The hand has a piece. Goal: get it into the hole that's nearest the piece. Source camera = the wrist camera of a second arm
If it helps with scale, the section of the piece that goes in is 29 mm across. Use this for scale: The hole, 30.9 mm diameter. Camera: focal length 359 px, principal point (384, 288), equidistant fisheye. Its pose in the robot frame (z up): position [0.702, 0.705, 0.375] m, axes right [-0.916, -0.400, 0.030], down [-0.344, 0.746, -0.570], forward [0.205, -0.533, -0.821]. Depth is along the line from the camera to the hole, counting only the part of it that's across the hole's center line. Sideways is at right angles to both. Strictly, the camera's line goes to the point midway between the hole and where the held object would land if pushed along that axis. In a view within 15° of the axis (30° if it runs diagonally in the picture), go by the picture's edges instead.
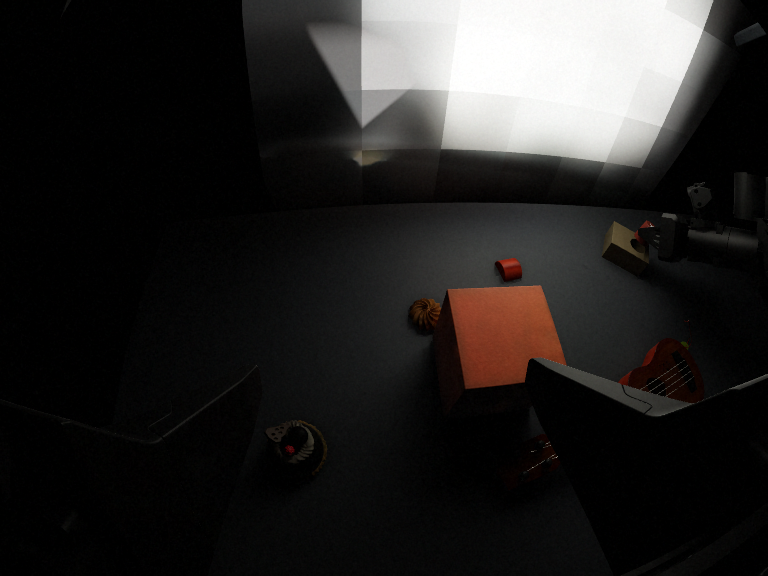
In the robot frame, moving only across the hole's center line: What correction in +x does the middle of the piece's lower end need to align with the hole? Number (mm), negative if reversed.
-1.3

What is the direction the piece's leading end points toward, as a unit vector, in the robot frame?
[0.20, 0.16, -0.97]

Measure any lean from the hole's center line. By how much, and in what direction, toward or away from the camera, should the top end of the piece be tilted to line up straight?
14° toward the camera

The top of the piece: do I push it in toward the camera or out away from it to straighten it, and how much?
In toward the camera, 14 degrees

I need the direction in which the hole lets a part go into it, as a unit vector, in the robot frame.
[0.00, 0.00, -1.00]

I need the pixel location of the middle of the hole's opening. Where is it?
(637, 245)

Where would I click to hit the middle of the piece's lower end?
(640, 240)

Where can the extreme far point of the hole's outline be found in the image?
(640, 241)

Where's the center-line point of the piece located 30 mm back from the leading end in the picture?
(651, 227)

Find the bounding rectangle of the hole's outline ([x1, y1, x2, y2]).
[630, 238, 645, 253]

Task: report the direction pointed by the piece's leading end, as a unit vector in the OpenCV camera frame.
[-0.28, 0.60, 0.75]

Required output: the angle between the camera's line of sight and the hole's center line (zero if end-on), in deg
57°

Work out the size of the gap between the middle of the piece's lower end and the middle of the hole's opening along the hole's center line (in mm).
10.6 mm

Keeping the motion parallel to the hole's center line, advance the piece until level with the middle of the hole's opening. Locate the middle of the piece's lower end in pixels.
(637, 244)
